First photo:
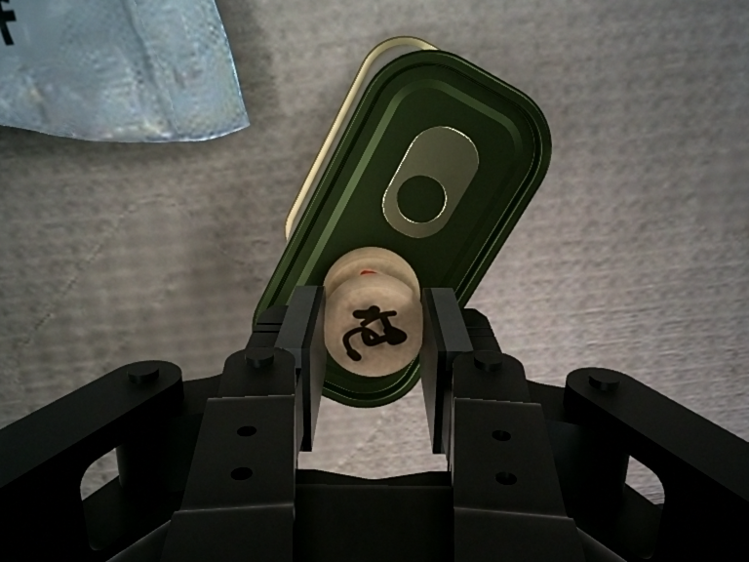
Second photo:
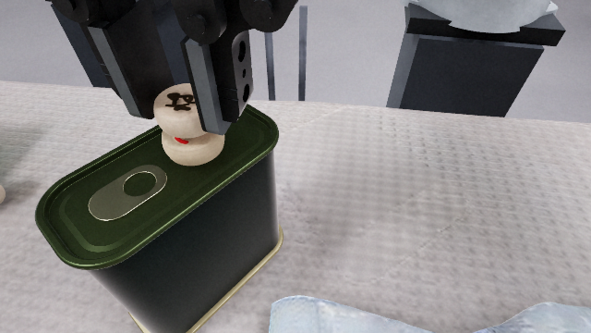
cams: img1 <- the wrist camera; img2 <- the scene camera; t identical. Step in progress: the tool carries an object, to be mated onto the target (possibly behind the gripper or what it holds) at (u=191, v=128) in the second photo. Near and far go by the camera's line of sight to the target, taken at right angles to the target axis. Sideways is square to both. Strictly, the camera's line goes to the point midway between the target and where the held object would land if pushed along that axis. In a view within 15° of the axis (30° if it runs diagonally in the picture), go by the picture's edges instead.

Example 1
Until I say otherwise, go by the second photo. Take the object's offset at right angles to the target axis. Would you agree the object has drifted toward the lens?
No

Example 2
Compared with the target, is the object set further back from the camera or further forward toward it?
Further back

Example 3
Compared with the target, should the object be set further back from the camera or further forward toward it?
Further forward

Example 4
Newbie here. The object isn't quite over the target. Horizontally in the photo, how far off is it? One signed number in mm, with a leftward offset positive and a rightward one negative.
-0.9 mm
